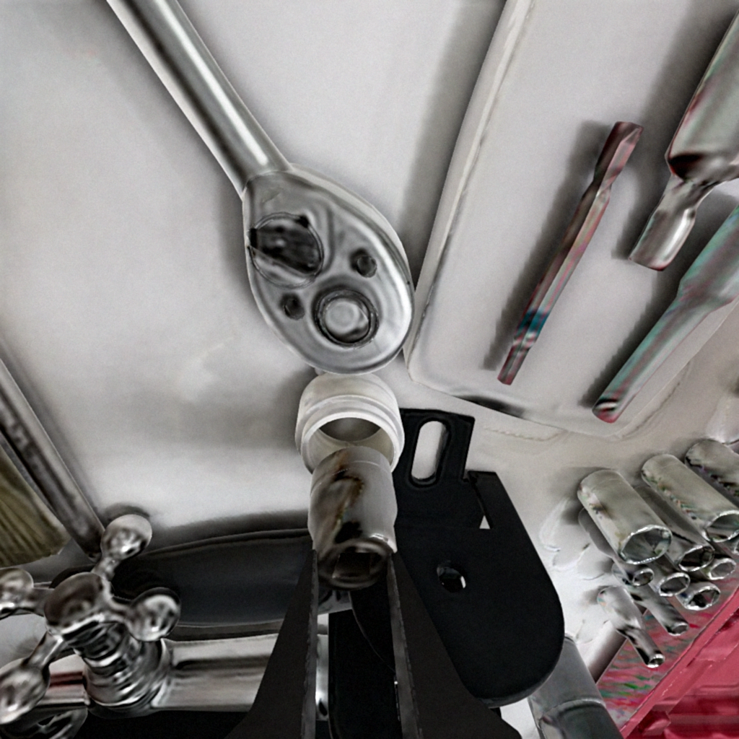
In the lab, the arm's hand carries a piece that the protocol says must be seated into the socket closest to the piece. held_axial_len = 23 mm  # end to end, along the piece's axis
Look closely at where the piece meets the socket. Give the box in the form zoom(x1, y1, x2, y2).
zoom(270, 400, 540, 670)
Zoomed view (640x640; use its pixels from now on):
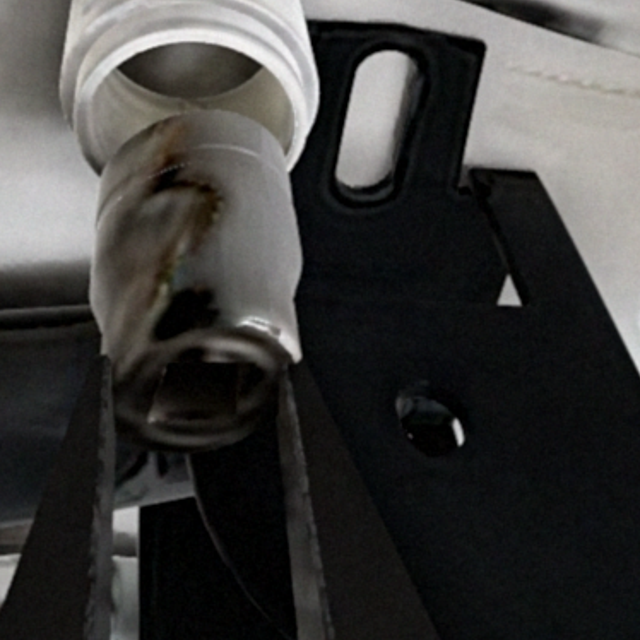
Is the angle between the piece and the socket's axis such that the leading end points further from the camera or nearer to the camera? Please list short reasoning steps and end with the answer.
If it were straight, the piece would be seen about 40° from end-on
It's seen about 44° from end-on
Its rear end leans 44 - 40 = 4° further from the camera, so its leading end points nearer to the camera
=> Nearer
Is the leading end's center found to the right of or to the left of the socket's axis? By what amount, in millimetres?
0.4 mm left
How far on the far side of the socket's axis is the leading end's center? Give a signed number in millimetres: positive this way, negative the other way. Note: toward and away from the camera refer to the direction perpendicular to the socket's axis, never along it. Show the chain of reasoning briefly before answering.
Leading end at [190, 181], socket at [190, 127]
Gap along the axis ≈ 2.7 mm
Pushed straight in, it lands at [189, 163]
Its miss has a component of 35.9 px further from the camera
Scale that way ≈ 7.74 px/mm
Offset = 35.9 / 7.74 = 4.6 mm
=> 4.6
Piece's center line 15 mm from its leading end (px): [195, 303]
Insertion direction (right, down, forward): [-0.08, -0.43, 0.90]
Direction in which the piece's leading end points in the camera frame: [-0.08, -0.49, 0.87]
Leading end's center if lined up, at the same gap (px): [191, 144]
